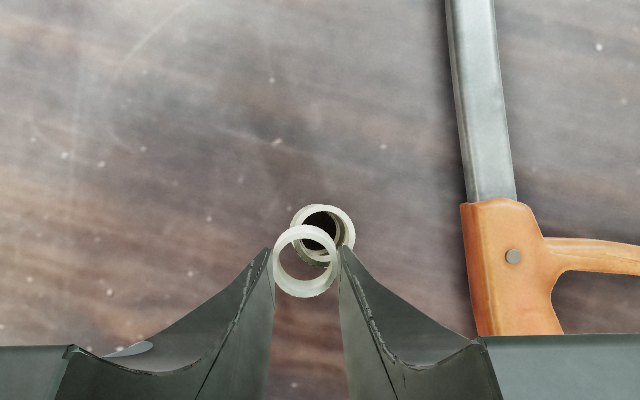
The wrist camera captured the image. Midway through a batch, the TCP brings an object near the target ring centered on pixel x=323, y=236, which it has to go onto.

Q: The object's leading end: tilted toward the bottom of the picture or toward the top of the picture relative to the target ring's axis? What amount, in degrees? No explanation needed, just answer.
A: 10° up
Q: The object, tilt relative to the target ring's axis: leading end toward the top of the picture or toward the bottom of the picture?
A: Up
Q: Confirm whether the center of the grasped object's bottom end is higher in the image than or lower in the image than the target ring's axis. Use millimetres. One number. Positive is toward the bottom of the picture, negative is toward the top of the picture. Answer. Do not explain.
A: 6.3
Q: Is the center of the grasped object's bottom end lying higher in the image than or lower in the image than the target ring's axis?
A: Lower
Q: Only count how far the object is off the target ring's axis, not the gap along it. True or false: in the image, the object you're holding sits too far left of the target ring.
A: True
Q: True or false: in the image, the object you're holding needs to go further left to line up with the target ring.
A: False
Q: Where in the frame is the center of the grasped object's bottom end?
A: [305, 255]
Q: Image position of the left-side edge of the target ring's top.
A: [292, 236]
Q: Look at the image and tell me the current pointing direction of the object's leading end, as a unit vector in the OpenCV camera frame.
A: [-0.01, -0.16, 0.99]
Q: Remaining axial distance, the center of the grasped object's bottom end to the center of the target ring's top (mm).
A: Unclear when looking along the axis: roughly 0 to 7 mm. A side view would settle it.
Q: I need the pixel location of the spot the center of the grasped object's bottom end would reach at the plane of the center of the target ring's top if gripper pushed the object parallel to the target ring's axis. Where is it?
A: [305, 255]
